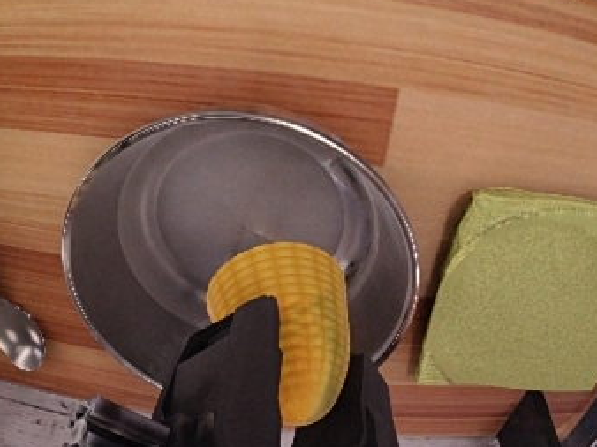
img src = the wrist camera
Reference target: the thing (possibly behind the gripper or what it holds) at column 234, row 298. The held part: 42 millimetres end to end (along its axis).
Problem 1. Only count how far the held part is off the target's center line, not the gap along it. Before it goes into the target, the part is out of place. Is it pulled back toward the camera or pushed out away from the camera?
Pulled back
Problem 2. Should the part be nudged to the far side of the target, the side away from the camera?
Yes
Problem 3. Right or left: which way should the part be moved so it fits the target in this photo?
left
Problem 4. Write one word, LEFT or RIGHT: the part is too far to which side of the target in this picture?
RIGHT
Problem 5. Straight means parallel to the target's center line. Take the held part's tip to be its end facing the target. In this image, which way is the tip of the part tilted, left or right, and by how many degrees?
Left, 12.0 degrees
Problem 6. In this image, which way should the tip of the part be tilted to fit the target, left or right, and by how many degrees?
Right, 12.0 degrees
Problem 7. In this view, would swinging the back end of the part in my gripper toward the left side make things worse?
No
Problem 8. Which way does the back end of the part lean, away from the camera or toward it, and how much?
Away from the camera, 3.3 degrees.
